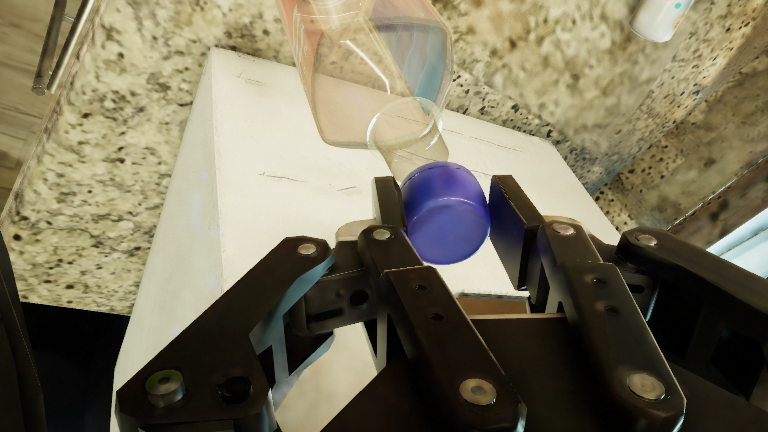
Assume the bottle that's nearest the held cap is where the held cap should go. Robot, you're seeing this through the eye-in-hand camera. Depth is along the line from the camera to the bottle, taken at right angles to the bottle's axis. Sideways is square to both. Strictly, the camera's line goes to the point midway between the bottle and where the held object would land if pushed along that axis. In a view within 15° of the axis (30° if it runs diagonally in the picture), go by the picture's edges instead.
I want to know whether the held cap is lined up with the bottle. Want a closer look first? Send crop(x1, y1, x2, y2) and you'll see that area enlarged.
crop(330, 90, 510, 270)
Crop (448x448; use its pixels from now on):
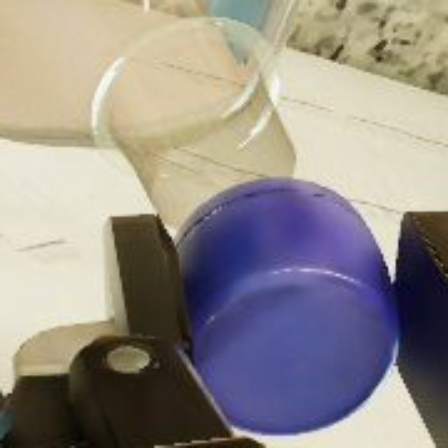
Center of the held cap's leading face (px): (268, 264)
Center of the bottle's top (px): (224, 179)
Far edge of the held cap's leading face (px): (301, 338)
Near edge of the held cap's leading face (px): (231, 182)
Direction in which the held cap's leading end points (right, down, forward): [-0.06, -0.60, 0.80]
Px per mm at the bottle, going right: 6.6
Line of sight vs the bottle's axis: 47°
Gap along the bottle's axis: 18.4 mm
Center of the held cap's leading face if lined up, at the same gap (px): (267, 264)
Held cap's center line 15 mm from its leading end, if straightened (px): (307, 341)
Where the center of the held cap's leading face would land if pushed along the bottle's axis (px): (225, 179)
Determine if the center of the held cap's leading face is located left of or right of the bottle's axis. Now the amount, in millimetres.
0.1 mm right
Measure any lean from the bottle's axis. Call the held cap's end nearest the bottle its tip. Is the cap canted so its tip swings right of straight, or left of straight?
Right
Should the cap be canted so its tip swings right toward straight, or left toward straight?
Left
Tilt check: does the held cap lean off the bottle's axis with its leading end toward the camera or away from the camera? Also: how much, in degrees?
16° away
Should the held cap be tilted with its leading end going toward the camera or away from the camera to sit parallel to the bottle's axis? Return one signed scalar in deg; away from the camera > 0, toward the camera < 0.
-16
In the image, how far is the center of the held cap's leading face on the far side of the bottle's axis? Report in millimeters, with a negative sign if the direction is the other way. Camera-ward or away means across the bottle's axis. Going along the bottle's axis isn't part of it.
0.1
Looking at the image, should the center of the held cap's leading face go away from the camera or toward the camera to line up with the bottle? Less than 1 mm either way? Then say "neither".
neither
